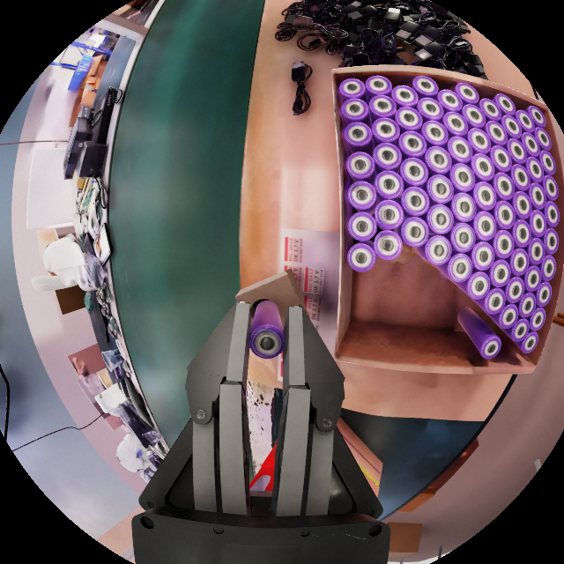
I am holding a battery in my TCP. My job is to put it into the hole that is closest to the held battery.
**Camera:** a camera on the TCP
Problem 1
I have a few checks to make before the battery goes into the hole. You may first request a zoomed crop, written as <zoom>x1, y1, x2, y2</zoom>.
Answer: <zoom>210, 270, 310, 370</zoom>
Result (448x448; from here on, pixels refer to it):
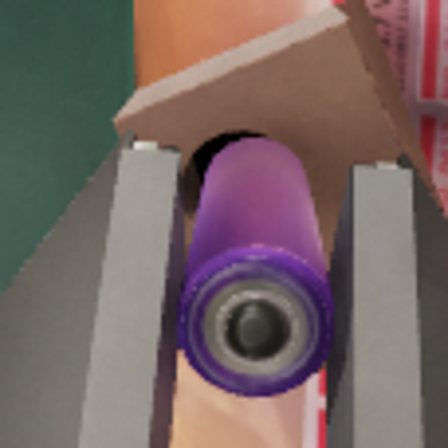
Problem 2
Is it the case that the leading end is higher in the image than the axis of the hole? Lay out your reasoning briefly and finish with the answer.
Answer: Leading end at (256, 187), hole at (241, 190)
Gap along the axis ≈ 5.9 mm
Pushed straight in, it lands at (256, 178)
Its miss has a component of 11.4 px up in the image
Scale that way ≈ 5.38 px/mm
Offset = 11.4 / 5.38 = 2.1 mm
So: yes
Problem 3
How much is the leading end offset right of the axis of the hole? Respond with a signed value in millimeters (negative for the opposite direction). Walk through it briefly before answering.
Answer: Leading end at (256, 187), hole at (241, 190)
Gap along the axis ≈ 5.9 mm
Pushed straight in, it lands at (256, 178)
Its miss has a component of 15.1 px right
Scale that way ≈ 5.57 px/mm
Offset = 15.1 / 5.57 = 2.7 mm
So: 2.7
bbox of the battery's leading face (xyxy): [203, 136, 308, 236]
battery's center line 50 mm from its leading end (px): (255, 285)
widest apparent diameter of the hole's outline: 122 px
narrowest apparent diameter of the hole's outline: 116 px
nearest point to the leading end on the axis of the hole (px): (240, 198)
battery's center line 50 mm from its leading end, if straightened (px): (253, 288)
